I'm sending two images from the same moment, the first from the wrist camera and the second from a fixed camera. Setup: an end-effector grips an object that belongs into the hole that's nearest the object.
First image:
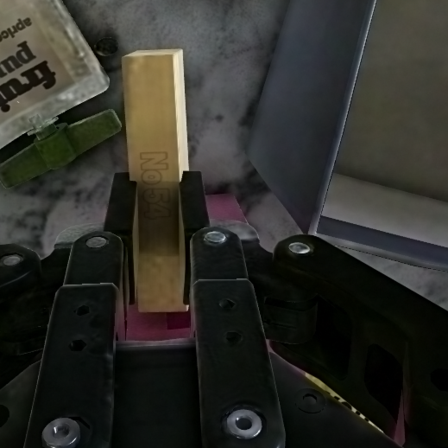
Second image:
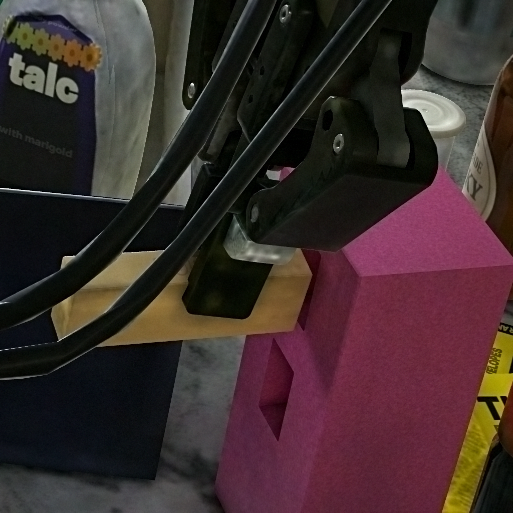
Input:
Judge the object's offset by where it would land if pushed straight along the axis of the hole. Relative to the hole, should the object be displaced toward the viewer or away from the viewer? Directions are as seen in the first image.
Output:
Away from the viewer
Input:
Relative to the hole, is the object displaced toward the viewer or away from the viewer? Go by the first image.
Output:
Toward the viewer
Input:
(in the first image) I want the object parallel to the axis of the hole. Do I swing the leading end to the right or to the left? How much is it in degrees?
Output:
right, 1°
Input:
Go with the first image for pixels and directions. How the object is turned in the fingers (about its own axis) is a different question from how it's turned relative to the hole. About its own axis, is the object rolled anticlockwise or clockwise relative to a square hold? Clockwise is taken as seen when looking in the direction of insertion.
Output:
clockwise
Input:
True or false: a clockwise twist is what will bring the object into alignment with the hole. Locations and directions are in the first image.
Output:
False
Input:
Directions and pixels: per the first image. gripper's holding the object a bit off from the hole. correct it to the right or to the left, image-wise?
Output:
to the right
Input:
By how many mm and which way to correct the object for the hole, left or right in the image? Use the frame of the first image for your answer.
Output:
8 mm right
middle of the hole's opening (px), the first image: [194, 303]
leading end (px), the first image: [168, 293]
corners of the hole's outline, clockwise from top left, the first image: [163, 286], [218, 281], [229, 323], [166, 330]
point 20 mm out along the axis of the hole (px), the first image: [190, 244]
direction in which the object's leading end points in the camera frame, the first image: [0.04, 0.98, 0.17]
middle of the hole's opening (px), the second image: [301, 276]
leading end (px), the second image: [295, 286]
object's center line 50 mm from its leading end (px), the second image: [143, 297]
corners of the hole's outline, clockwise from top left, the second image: [299, 221], [321, 255], [303, 331], [282, 296]
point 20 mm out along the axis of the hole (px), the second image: [243, 281]
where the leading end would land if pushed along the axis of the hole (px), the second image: [312, 285]
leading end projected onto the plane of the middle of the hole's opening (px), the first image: [169, 310]
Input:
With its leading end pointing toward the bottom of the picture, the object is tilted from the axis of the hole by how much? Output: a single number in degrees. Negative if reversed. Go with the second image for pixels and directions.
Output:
0
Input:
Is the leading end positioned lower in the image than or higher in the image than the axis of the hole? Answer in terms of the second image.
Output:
lower
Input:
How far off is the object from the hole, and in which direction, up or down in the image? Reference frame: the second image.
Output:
3 mm down
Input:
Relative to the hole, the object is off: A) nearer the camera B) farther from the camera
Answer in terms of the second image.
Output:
A
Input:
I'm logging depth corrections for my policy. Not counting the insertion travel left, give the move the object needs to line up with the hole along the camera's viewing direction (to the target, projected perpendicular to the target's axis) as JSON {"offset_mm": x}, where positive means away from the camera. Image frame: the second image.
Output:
{"offset_mm": 8}
